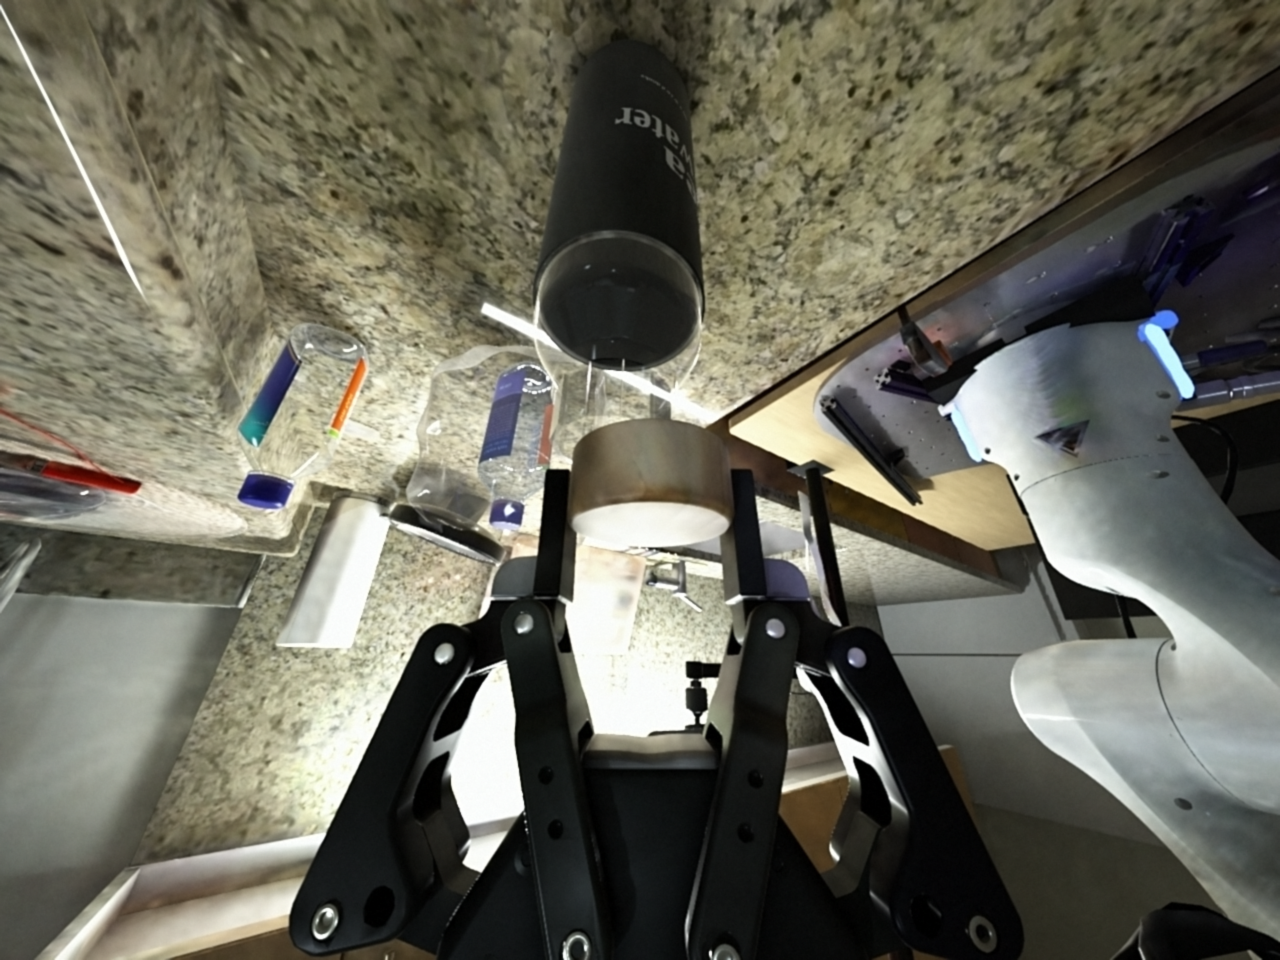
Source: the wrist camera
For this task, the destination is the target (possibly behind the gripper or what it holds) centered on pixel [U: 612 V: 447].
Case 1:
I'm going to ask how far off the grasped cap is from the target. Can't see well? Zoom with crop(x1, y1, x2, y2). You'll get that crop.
crop(430, 200, 820, 590)
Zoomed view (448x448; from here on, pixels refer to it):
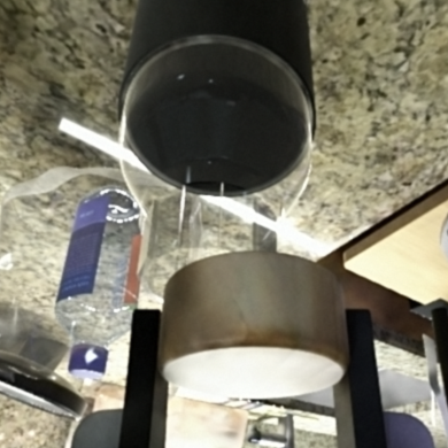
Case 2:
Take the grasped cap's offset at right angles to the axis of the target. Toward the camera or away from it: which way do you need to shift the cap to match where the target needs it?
Away
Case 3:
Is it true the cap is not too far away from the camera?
Yes
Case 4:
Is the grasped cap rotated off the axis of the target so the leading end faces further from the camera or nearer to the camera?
Nearer
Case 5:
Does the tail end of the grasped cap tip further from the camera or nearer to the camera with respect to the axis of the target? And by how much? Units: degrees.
Further, 2 degrees
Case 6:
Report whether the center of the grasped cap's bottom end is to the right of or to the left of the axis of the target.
Right
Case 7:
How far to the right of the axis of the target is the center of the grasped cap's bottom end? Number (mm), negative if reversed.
13
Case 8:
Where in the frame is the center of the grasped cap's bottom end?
[252, 297]
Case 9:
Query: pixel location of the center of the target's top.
[209, 284]
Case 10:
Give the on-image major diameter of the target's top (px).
141 px
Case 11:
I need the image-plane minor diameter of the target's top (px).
71 px
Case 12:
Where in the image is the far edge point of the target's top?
[210, 315]
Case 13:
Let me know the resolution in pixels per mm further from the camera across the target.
1.6
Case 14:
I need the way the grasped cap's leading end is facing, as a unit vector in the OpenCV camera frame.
[0.01, -0.92, 0.40]
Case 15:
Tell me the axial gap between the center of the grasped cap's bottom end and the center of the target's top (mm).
9 mm
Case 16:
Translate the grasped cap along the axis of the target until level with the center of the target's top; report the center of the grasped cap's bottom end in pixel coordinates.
[253, 270]
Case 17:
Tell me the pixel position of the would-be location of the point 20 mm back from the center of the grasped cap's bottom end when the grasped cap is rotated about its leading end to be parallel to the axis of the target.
[252, 365]
